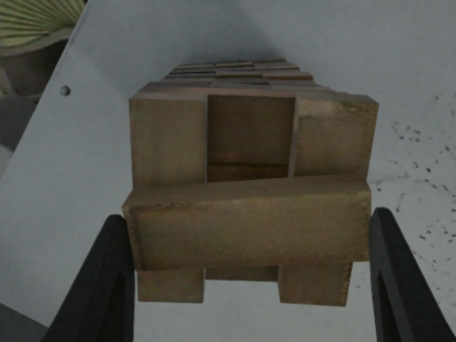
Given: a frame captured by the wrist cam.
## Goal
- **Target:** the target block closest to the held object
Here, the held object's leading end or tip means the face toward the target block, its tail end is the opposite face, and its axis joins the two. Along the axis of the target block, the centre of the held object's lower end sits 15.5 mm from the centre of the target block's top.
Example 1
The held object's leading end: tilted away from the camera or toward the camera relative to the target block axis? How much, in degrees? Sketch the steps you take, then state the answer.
If it were straight, the held object would be seen about 25° from end-on
It's seen about 28° from end-on
Its tail end leans 28 - 25 = 3° away from the camera, so its leading end points toward the camera
So: Toward, 3°
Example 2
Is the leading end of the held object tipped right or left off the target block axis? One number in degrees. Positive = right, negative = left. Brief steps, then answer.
Leading end at [247, 212]
10 mm back along its center line: [246, 229]
If it were straight, that would be at [248, 227]
The difference has a component of 2.9 px left
At about 3.48 px/mm, that's 2.9 / 3.48 = 0.8 mm
Its tail end leans asin(0.8 / 10) = 5° that way, so its leading end points right
So: 5
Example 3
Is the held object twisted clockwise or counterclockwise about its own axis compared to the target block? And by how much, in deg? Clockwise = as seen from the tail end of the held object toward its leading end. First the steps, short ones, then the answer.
Across its leading end, its midline runs from [139, 219] to [362, 206]
Matched to the target block, that would run from [137, 206] to [361, 220]
So it's rolled about 8° counterclockwise
So: Counterclockwise, 8°
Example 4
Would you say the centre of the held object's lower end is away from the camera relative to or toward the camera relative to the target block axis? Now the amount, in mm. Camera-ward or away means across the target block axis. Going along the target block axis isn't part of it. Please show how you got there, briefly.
Leading end at [247, 212], target block at [245, 197]
Gap along the axis ≈ 15.5 mm
Pushed straight on, it lands at [246, 193]
Its miss has a component of 4.1 px toward the camera
Scale that way ≈ 2.7 px/mm
Offset = 4.1 / 2.7 = 1.5 mm
So: Toward, 1.5 mm
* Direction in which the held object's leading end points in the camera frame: [0.09, -0.38, 0.92]
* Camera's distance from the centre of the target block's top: 15.5 cm
